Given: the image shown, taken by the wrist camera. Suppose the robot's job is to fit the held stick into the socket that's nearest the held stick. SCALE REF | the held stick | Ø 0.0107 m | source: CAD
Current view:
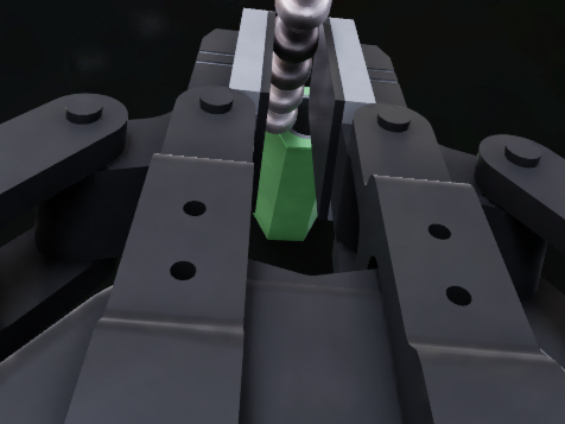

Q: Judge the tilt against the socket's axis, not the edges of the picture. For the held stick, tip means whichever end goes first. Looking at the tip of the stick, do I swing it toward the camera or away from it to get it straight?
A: Toward
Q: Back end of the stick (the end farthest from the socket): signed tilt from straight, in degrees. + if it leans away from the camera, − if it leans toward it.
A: -15°
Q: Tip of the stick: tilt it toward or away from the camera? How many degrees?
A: Toward, 15°
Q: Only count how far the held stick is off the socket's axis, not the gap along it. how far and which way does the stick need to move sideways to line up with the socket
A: 8 mm right
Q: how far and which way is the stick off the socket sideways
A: 8 mm left
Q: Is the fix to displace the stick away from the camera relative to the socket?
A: Yes
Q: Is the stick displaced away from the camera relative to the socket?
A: No
